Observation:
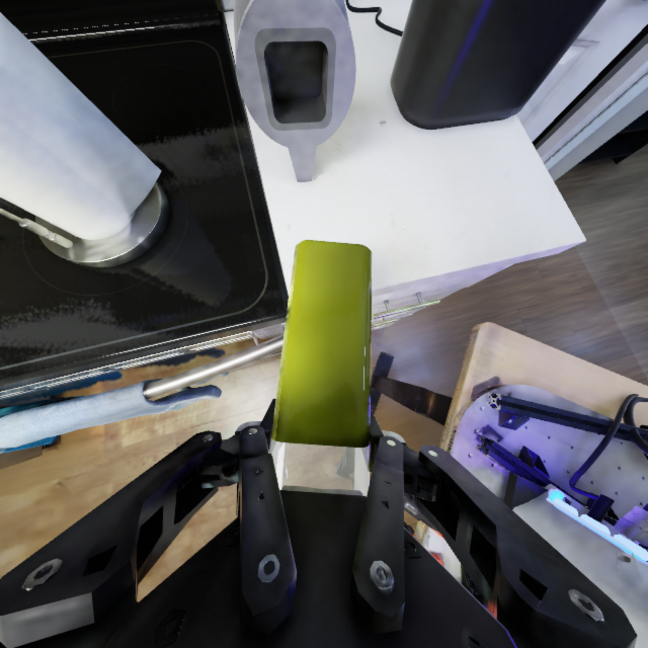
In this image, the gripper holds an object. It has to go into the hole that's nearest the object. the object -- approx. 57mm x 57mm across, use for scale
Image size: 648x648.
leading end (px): (331,262)
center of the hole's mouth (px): (298,88)
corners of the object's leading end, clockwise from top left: (296,237), (372,244), (357,279), (302,274)
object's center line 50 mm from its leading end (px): (327,319)
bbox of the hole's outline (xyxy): [261, 40, 329, 124]
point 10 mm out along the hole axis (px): (299,95)
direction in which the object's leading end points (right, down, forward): [0.07, -0.97, 0.24]
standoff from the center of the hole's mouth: 204.0 mm
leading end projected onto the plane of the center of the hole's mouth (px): (306,82)
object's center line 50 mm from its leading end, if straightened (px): (340,319)

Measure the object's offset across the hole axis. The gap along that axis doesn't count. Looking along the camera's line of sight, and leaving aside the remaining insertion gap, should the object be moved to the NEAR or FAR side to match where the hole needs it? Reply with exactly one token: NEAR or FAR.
FAR

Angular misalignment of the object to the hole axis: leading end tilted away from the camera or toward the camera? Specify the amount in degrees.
away, 4°

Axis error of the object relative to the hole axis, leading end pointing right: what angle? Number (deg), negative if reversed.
11

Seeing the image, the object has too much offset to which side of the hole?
The right

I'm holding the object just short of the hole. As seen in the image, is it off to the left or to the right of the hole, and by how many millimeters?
To the right, 8.9 mm
